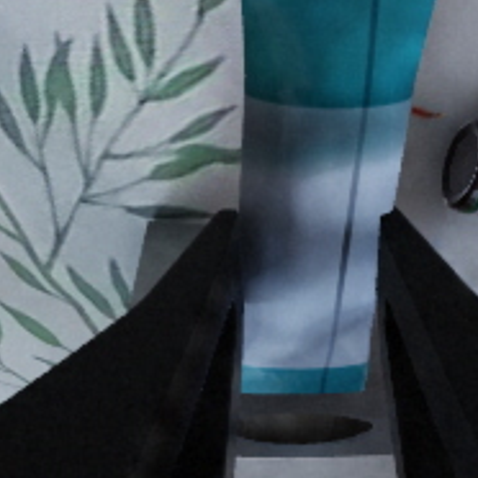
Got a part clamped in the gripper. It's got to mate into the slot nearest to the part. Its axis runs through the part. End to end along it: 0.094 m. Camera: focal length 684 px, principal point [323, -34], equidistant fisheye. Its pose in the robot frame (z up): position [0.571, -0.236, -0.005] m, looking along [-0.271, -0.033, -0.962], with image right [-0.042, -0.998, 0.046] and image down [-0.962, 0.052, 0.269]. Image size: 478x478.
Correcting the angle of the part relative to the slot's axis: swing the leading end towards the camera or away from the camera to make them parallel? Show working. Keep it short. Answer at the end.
If it were straight, the part would be seen about 39° from end-on
It's seen about 34° from end-on
Its rear end leans 39 - 34 = 5° towards the camera, so its leading end points away from the camera
Answer: towards
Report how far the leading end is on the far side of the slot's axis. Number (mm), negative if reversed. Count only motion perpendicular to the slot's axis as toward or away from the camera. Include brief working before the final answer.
Leading end at [298, 392], slot at [297, 428]
Gap along the axis ≈ 8.7 mm
Pushed straight in, it lands at [295, 417]
Its miss has a component of 10.9 px away from the camera
Scale that way ≈ 3.72 px/mm
Offset = 10.9 / 3.72 = 2.9 mm
Answer: 2.9
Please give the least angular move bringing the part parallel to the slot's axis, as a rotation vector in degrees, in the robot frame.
[1, 5, 0]
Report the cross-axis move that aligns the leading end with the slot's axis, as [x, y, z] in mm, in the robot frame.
[0.0, -0.2, 3.0]
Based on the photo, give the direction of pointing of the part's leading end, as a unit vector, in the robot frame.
[-0.99, 0.12, -0.09]
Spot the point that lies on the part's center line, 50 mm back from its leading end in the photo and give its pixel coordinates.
[318, 208]
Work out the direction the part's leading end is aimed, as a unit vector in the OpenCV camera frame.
[-0.08, 0.93, 0.35]
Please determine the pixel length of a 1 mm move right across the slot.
5.0
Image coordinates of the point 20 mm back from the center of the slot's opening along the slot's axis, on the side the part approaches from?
[303, 367]
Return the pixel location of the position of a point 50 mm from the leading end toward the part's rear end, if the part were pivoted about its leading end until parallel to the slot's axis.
[318, 191]
